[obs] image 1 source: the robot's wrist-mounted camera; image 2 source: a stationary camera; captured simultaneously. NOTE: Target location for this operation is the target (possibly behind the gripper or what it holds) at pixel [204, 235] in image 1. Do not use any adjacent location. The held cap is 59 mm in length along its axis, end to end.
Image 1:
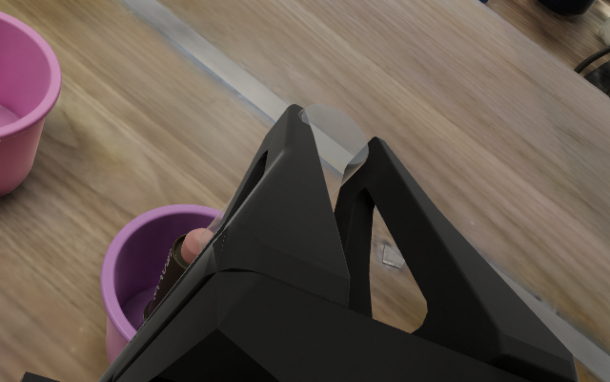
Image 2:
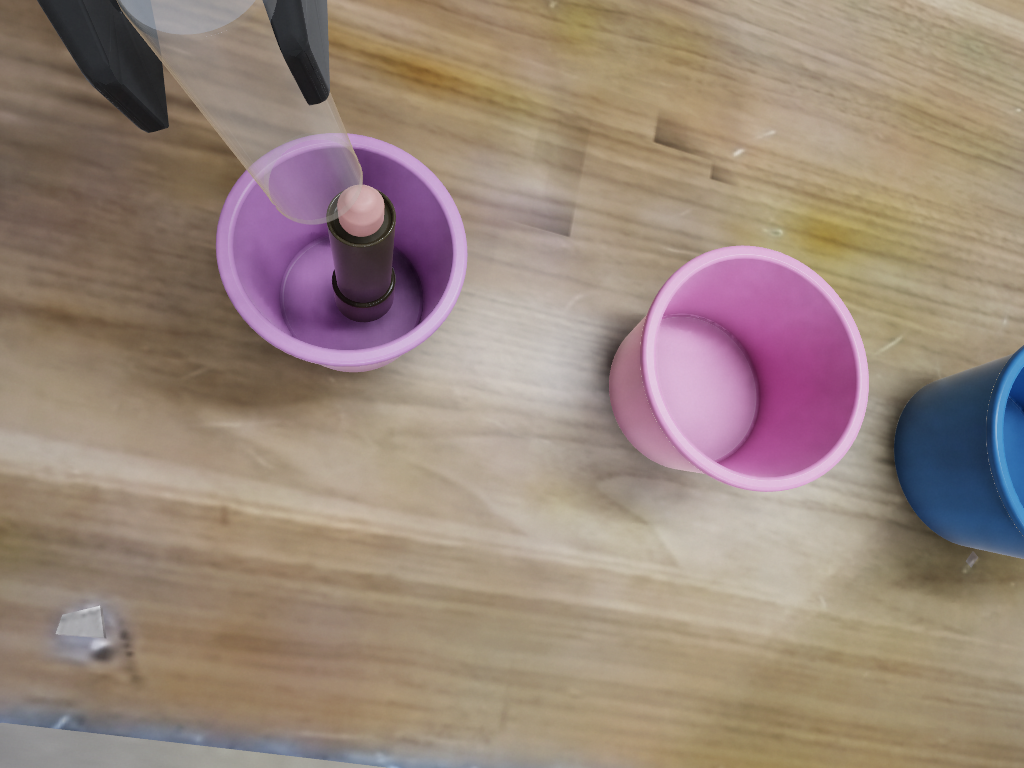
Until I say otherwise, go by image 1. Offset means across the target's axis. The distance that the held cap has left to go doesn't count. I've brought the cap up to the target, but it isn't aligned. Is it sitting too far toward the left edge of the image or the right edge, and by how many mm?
The right edge, 9 mm
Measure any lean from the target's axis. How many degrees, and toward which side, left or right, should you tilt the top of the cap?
9 degrees, left
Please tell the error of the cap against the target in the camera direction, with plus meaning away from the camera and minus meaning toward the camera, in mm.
-3 mm
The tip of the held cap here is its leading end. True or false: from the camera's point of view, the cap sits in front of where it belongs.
True
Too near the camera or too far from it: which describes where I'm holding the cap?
Too near the camera.
